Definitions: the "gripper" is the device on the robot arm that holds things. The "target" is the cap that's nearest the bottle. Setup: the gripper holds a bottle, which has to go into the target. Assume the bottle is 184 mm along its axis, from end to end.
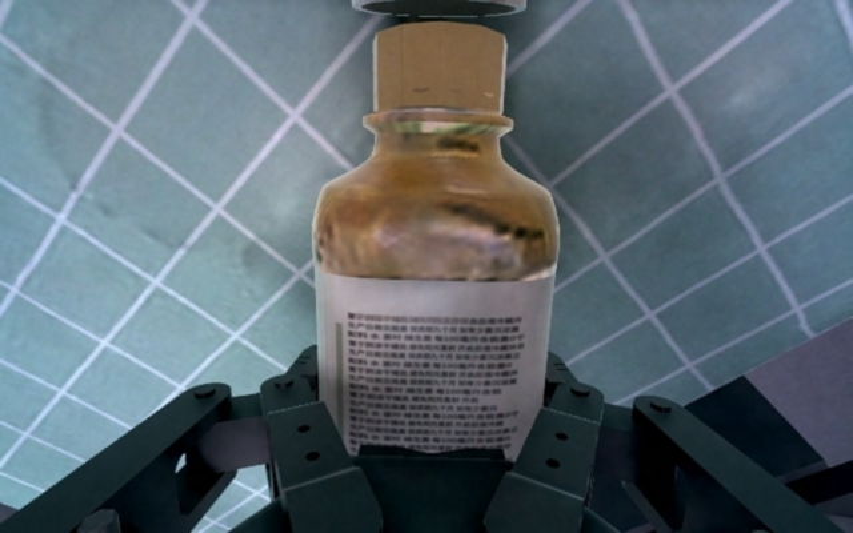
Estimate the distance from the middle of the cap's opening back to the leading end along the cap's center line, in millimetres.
7.0

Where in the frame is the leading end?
(439, 43)

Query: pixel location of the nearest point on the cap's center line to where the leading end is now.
(437, 42)

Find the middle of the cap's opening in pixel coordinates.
(438, 9)

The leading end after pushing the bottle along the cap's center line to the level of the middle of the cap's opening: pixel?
(440, 12)

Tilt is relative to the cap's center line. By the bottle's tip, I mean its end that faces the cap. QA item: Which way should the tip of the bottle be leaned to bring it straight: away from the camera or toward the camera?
The tip should be leaned 12.8° toward the camera.

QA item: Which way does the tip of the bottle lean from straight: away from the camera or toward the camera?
The tip leans 12.8° away from the camera.

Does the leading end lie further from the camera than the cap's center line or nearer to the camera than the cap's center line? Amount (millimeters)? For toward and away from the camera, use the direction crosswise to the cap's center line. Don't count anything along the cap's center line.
Unclear from this view: probably between 1.0 mm nearer and 12.0 mm further. A closer look or another angle would help.

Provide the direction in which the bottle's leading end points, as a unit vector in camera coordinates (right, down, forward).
[0.02, -0.96, -0.27]

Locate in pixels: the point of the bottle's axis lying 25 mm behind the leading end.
(437, 142)
